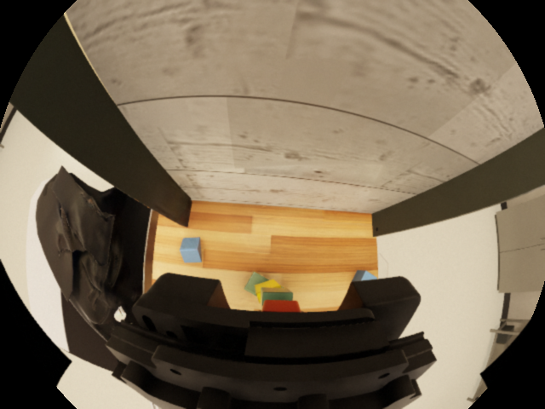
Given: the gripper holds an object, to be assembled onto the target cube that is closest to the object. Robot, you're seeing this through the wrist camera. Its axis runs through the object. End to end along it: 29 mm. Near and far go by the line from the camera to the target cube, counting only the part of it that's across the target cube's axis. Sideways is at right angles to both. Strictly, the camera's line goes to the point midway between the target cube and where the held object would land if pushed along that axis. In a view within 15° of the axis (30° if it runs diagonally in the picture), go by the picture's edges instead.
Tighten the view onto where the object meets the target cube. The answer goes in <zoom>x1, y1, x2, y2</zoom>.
<zoom>220, 240, 320, 340</zoom>
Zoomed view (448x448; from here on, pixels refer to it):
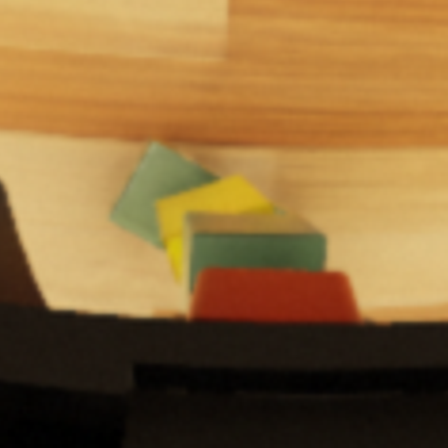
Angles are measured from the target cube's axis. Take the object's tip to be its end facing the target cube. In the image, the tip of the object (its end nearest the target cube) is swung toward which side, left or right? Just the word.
right
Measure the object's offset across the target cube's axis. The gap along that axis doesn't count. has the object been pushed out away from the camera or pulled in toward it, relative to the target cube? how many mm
pushed out away from the camera, 3 mm
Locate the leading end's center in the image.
(271, 337)
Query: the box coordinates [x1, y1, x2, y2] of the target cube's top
[185, 232, 329, 361]
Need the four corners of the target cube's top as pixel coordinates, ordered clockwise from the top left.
(191, 232), (329, 234), (321, 361), (185, 361)
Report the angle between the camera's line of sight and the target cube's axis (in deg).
17
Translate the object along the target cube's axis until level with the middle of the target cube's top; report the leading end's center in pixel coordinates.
(257, 313)
